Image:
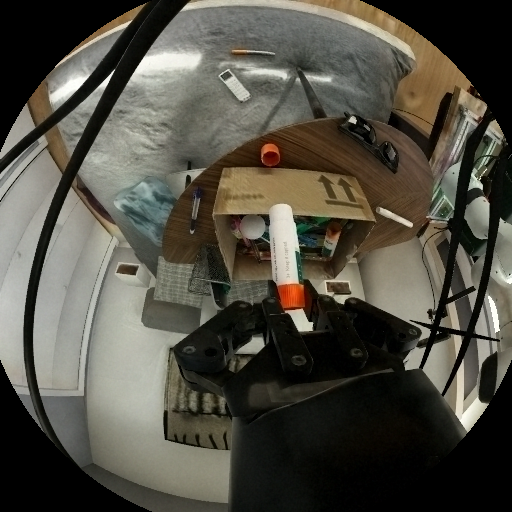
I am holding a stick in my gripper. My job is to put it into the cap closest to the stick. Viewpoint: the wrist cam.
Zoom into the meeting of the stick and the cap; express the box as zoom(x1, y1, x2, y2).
zoom(160, 130, 340, 310)
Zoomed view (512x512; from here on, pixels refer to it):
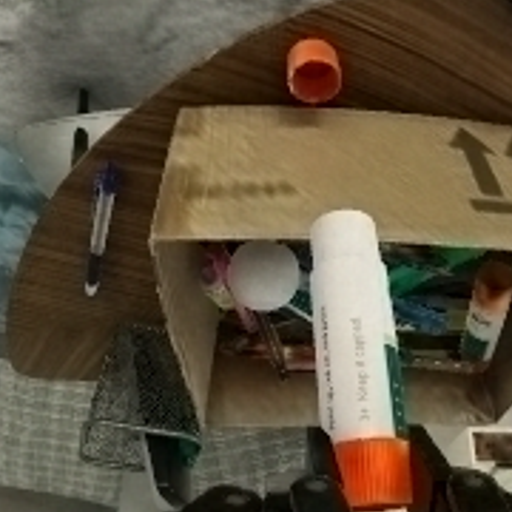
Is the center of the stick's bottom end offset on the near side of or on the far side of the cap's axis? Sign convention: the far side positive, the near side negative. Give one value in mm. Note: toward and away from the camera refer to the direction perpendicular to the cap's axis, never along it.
1.9
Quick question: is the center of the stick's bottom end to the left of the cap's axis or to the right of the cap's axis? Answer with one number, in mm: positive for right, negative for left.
3.7
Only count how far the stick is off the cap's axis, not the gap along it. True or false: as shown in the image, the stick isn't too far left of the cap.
True
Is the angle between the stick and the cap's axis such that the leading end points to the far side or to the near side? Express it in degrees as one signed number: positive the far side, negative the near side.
-9
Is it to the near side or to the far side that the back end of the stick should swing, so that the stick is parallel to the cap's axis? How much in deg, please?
Near side, 9°
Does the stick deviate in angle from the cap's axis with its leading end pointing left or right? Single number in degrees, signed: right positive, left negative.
0
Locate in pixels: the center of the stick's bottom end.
[342, 229]
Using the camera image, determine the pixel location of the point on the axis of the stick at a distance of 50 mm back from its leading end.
[357, 357]
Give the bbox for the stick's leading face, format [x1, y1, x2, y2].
[310, 209, 374, 247]
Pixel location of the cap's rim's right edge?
[339, 79]
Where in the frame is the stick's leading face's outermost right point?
[374, 226]
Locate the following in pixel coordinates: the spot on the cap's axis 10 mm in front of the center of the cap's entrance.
[316, 91]
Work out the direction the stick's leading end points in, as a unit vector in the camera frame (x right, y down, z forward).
[-0.04, -0.92, 0.38]
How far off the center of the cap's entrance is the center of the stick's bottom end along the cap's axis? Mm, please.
Hard to tell at this size: about 99 to 128 mm. A closer look would settle it.
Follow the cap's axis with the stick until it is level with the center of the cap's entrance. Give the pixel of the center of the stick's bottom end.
[322, 84]
